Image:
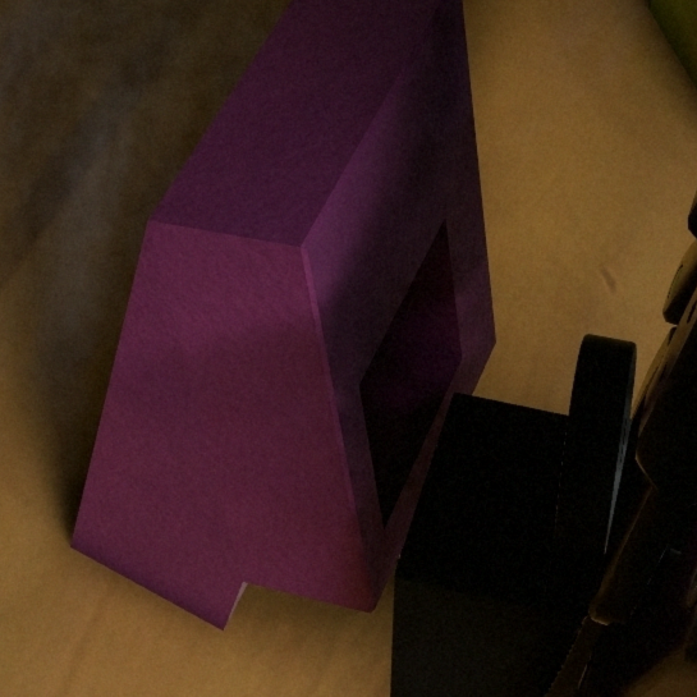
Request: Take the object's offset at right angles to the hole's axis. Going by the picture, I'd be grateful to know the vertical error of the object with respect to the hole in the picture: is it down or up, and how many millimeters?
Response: Down, 24.8 mm
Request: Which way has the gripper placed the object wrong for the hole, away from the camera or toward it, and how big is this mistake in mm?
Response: Toward the camera, 4.6 mm.
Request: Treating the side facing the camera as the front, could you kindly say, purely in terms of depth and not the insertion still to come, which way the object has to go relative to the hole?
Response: Toward the back
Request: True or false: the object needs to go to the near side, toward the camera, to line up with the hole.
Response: False
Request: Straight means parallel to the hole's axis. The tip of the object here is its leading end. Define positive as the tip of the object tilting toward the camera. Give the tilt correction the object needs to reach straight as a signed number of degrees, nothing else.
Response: -9
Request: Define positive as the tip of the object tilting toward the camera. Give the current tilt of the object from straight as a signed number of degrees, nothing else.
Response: 9
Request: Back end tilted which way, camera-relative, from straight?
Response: Away from the camera.
